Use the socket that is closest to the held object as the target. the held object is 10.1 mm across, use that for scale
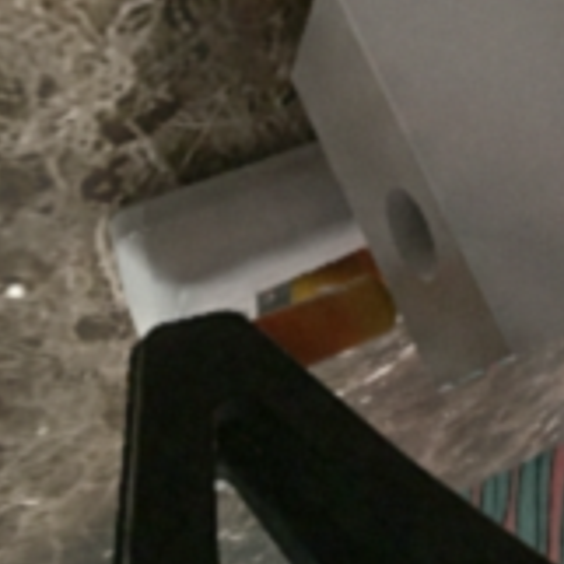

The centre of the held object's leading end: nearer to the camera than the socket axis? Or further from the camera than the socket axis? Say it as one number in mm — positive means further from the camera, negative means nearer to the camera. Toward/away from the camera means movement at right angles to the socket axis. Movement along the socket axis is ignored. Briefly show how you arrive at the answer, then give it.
Leading end at [383, 301], socket at [410, 234]
Gap along the axis ≈ 1.7 mm
Pushed straight in, it lands at [392, 297]
Its miss has a component of 40.1 px further from the camera
Scale that way ≈ 2.28 px/mm
Offset = 40.1 / 2.28 = 17.6 mm
So: 17.6
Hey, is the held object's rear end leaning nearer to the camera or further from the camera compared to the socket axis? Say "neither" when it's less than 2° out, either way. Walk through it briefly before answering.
If it were straight, the held object would be seen about 71° from end-on
It's seen about 57° from end-on
Its rear end leans 71 - 57 = 14° nearer to the camera, so its leading end points further from the camera
So: Nearer
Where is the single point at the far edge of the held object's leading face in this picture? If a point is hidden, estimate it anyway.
[368, 306]
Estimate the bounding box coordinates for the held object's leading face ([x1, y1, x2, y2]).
[365, 272, 403, 330]
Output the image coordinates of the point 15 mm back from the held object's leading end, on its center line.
[309, 332]
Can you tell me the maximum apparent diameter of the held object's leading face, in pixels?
61 px
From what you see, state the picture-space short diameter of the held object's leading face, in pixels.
33 px
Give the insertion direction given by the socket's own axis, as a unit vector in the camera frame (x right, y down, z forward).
[0.90, -0.32, 0.30]
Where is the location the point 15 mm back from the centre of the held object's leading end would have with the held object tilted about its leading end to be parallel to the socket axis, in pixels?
[301, 334]
